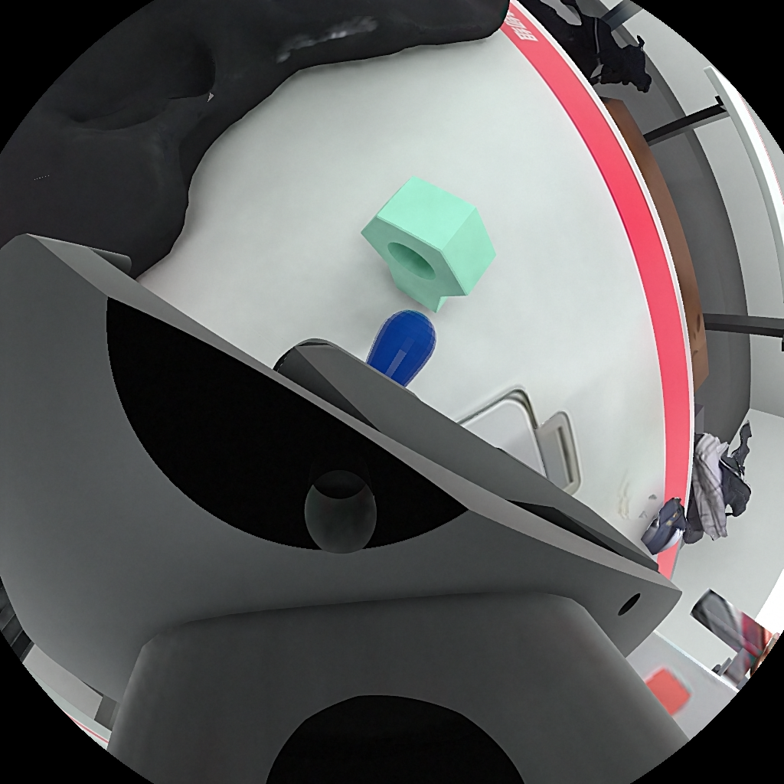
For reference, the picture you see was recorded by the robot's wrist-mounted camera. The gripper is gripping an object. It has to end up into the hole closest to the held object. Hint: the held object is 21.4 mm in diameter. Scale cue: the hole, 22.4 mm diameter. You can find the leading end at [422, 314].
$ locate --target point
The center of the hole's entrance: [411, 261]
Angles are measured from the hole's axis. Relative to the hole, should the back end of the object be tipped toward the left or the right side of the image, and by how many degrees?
Toward the left side, 5 degrees
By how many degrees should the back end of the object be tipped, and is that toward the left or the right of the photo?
5°, toward the left.
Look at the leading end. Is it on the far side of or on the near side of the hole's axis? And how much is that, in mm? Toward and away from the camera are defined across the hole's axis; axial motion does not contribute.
Near side, 4 mm
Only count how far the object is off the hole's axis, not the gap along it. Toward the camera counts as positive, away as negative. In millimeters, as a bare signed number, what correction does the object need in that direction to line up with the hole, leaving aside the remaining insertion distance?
-4
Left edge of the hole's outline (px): [387, 245]
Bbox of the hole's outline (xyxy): [387, 242, 435, 280]
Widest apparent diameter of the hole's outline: 58 px
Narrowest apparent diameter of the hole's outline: 19 px
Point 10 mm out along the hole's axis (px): [396, 281]
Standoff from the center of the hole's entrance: 15 mm
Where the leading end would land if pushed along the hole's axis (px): [445, 282]
